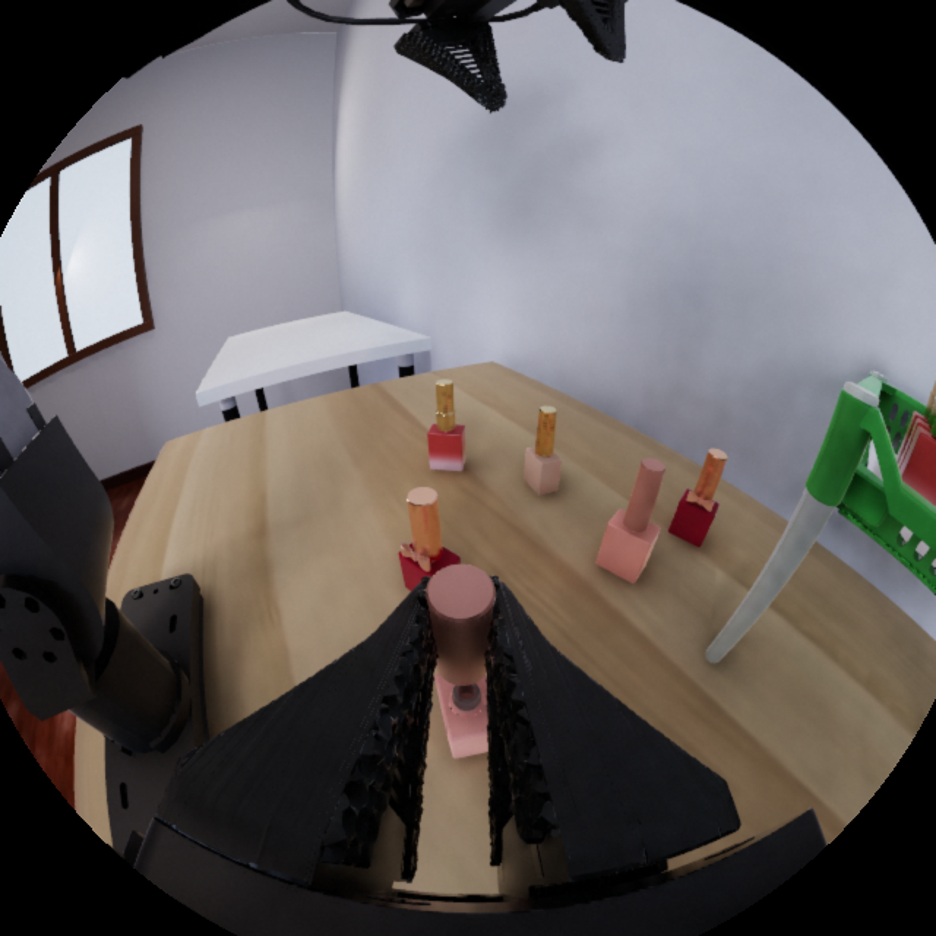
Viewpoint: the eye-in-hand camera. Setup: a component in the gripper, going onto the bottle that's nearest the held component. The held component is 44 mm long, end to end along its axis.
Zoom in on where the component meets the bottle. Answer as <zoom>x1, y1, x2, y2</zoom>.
<zoom>400, 570, 550, 720</zoom>
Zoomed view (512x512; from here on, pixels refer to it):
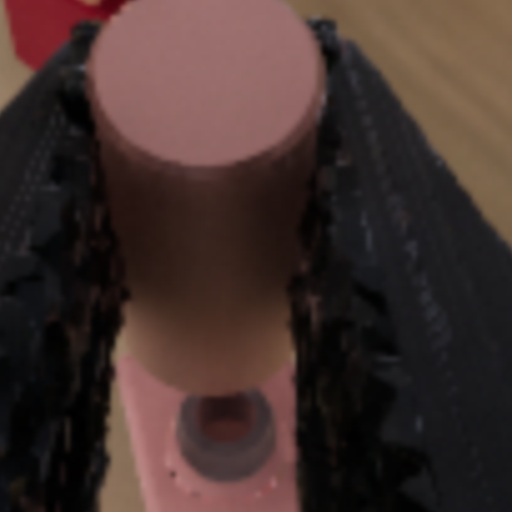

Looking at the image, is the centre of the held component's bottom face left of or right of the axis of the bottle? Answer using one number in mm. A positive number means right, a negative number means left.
-0.8

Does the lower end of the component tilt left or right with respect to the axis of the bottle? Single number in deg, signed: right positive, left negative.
-1

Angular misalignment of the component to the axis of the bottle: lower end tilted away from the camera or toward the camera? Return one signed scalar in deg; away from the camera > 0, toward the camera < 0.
6

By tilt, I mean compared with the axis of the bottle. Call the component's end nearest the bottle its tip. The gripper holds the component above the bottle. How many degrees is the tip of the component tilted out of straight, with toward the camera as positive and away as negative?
-6°

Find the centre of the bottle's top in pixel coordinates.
(225, 415)

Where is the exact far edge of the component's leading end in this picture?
(208, 229)

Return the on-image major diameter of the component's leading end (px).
187 px

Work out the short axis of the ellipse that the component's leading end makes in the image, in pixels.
166 px

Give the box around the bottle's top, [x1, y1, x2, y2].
[179, 375, 271, 456]

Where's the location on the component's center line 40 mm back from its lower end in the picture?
(206, 99)

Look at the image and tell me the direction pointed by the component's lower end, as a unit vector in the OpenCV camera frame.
[0.00, 0.78, 0.62]

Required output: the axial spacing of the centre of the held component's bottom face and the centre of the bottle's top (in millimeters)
27.6 mm

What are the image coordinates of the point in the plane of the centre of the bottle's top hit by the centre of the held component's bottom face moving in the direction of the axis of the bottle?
(218, 418)

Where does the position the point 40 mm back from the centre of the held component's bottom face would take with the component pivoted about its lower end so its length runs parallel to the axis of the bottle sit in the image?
(197, 46)
